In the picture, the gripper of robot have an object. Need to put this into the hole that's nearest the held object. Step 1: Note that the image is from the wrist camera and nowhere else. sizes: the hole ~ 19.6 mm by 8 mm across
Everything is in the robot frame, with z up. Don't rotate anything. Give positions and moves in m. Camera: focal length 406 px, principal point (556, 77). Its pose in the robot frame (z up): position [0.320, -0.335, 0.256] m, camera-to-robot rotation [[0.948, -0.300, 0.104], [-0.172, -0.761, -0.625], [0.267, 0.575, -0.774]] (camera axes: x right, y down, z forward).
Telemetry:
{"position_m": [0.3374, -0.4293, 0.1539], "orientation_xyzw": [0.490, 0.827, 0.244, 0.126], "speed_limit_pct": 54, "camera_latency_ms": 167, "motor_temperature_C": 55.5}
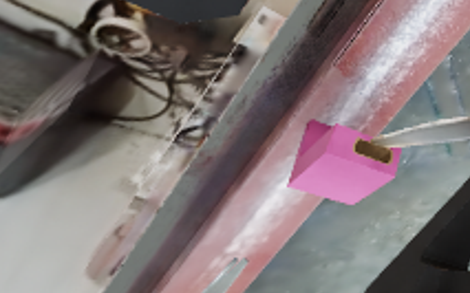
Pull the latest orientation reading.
[0.490, 0.827, 0.244, 0.126]
